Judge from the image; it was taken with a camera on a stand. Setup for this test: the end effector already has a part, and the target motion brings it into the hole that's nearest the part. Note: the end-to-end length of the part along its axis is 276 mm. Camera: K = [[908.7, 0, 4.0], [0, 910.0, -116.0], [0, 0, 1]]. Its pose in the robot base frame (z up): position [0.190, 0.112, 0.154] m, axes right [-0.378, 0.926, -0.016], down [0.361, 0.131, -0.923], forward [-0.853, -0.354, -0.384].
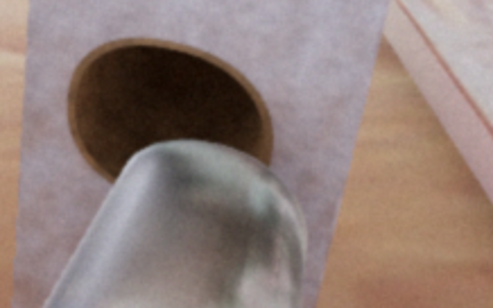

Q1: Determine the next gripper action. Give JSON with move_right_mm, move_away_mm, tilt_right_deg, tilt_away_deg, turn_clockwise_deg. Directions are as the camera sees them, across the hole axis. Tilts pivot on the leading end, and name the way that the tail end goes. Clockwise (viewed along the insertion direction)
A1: {"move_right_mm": -8.8, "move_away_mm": 3.5, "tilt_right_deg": 2, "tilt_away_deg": 1, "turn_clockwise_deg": 0}

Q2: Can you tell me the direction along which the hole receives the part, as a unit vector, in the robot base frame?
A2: [-1.00, 0.00, 0.00]

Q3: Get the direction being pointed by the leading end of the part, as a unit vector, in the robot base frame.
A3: [-1.00, 0.02, -0.02]

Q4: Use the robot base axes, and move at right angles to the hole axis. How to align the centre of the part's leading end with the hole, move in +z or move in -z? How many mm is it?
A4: -z, 1.8 mm
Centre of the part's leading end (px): (212, 208)
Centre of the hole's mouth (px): (165, 126)
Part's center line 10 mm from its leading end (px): (194, 265)
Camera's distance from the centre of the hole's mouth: 13.4 cm
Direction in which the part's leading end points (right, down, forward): [0.40, -0.34, 0.85]
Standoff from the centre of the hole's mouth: 15.8 mm
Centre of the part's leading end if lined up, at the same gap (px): (137, 200)
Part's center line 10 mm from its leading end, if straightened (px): (196, 268)
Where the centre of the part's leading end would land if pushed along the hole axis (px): (233, 130)
